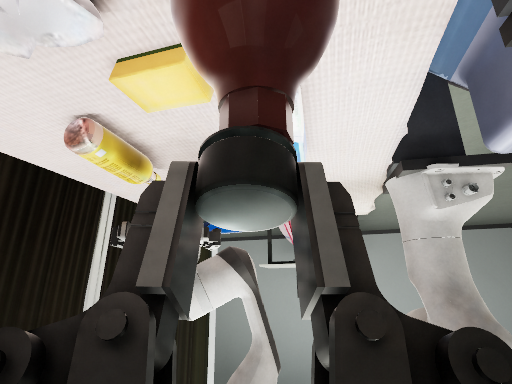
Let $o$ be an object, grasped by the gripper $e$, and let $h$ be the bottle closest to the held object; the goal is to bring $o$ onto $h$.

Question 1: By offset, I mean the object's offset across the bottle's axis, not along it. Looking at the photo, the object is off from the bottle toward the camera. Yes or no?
Yes
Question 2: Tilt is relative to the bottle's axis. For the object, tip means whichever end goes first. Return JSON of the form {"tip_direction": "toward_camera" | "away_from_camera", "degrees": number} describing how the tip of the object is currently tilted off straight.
{"tip_direction": "away_from_camera", "degrees": 13}
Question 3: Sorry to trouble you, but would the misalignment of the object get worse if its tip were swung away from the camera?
Yes
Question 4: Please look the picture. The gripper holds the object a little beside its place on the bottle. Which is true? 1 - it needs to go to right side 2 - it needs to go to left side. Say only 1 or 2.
1
